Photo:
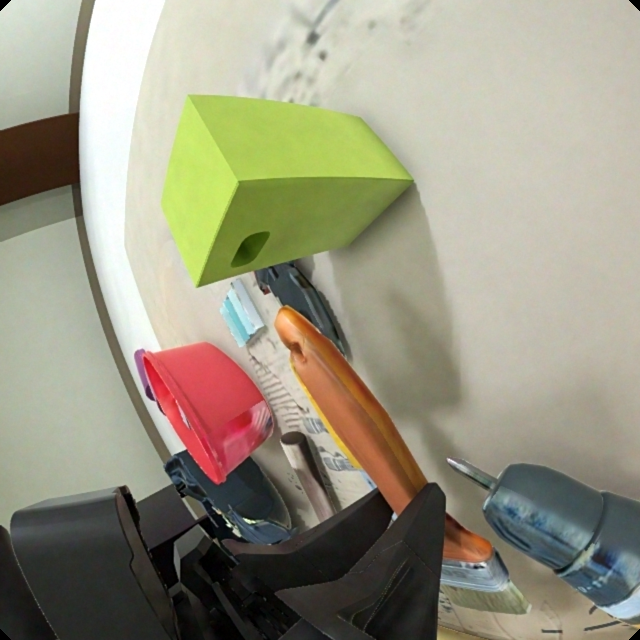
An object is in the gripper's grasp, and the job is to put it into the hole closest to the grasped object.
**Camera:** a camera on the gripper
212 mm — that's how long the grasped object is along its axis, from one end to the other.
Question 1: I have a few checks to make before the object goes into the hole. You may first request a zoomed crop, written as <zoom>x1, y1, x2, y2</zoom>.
<zoom>120, 190, 500, 570</zoom>
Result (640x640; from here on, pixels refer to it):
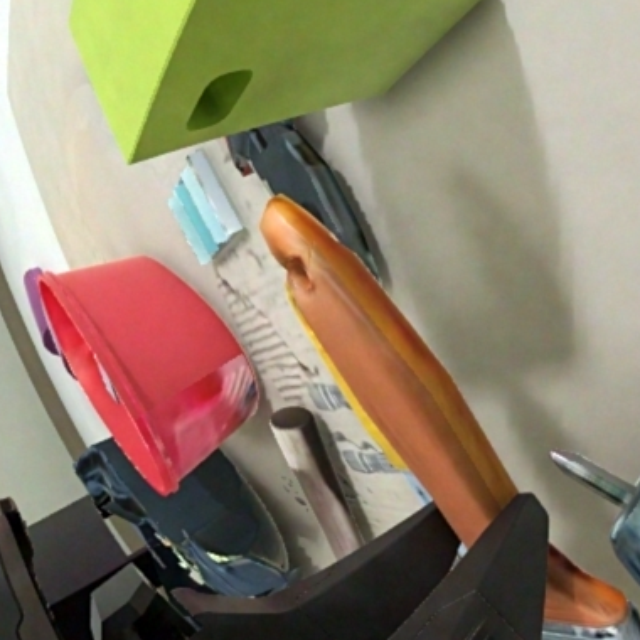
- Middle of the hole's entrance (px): [218, 101]

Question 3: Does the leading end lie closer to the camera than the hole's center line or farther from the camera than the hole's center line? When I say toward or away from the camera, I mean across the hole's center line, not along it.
Farther
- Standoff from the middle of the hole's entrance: 25.2 mm
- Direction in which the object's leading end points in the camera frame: [-0.55, -0.83, 0.06]
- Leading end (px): [271, 199]
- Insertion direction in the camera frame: [-0.50, -0.86, 0.12]
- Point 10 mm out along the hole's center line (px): [237, 136]

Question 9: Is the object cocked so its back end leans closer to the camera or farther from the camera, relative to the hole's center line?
Farther

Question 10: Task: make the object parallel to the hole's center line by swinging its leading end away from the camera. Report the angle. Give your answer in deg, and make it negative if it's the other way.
3

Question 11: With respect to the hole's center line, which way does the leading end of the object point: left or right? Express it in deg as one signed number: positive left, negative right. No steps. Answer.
4

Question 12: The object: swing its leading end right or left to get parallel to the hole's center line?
Right
